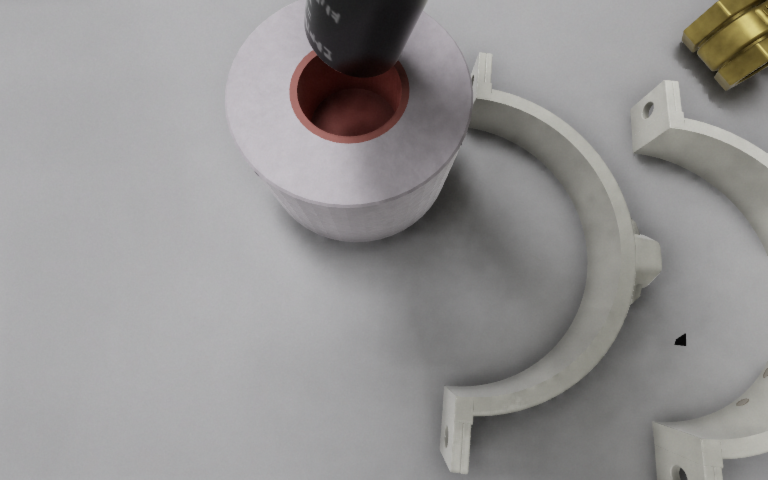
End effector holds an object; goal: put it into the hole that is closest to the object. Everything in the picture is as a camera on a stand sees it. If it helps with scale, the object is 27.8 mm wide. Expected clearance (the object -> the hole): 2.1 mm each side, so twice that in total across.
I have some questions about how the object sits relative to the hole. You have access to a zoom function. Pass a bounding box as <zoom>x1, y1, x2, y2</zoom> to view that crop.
<zoom>240, 0, 440, 200</zoom>
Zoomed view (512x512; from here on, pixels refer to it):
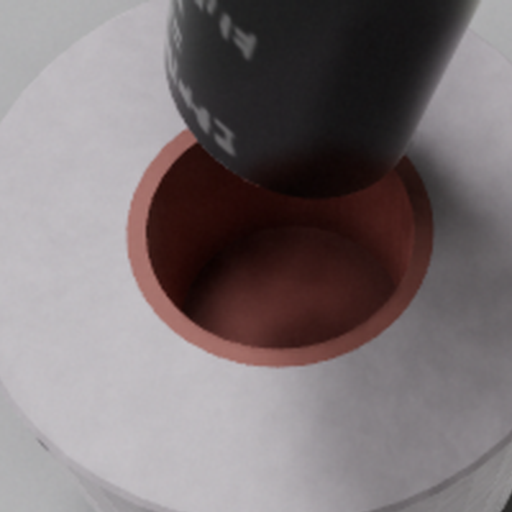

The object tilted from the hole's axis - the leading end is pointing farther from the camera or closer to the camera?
Farther

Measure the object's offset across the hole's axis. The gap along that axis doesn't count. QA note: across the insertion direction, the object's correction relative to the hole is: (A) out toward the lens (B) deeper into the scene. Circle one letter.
A

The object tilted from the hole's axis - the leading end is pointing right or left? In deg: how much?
Left, 15 degrees

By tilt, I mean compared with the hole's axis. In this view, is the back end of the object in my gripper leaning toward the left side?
No
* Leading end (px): (292, 88)
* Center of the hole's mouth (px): (280, 228)
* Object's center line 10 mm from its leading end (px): (313, 17)
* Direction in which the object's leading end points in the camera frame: [-0.29, 0.16, 0.94]
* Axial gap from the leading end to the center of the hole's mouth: 11 mm
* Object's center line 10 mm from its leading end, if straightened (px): (285, 8)
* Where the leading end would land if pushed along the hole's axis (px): (298, 160)
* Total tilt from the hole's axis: 16 degrees
